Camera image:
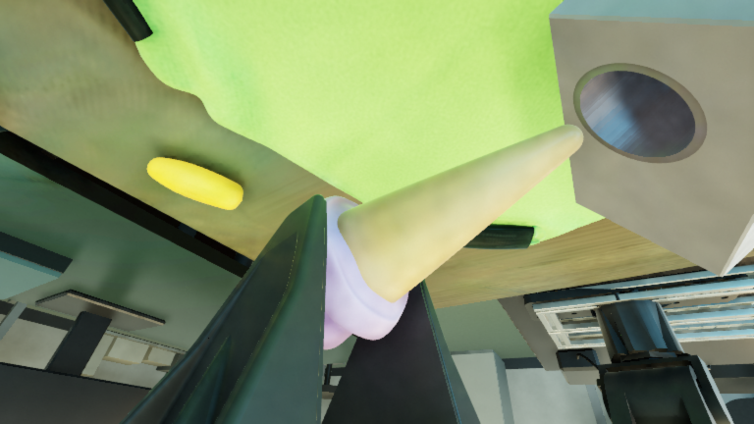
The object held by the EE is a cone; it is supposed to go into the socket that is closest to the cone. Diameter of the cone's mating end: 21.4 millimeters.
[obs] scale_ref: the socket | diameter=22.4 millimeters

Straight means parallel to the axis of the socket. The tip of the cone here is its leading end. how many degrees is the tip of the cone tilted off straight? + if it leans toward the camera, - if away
+21°

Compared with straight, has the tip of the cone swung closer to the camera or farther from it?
closer

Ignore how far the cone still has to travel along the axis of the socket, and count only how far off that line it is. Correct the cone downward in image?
Yes

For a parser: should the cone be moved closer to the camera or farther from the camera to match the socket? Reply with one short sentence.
It should be moved farther from the camera.

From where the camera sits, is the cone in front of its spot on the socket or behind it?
in front
